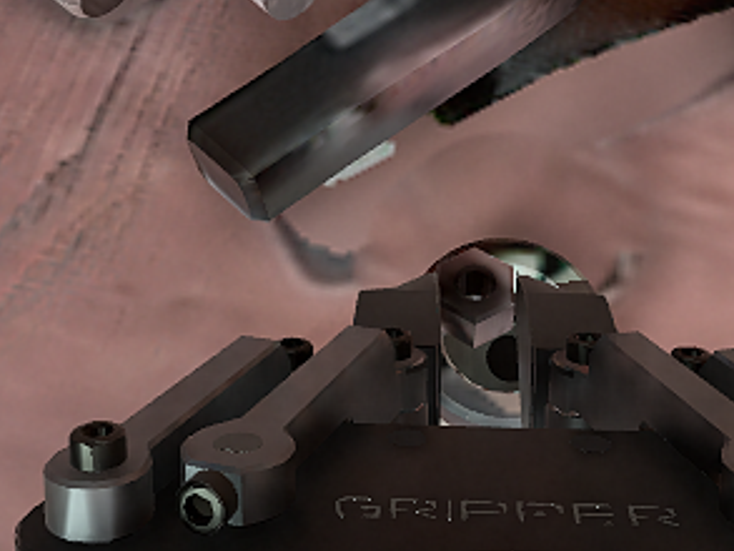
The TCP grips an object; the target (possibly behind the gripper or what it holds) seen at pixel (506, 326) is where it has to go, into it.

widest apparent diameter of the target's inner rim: 137 px
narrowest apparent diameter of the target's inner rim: 126 px
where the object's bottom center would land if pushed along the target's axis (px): (472, 324)

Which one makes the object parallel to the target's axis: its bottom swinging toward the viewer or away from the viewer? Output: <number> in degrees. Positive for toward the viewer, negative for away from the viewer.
-8
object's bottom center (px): (473, 311)
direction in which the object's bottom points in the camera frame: [0.03, 0.63, 0.78]
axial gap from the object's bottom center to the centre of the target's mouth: 6.4 mm
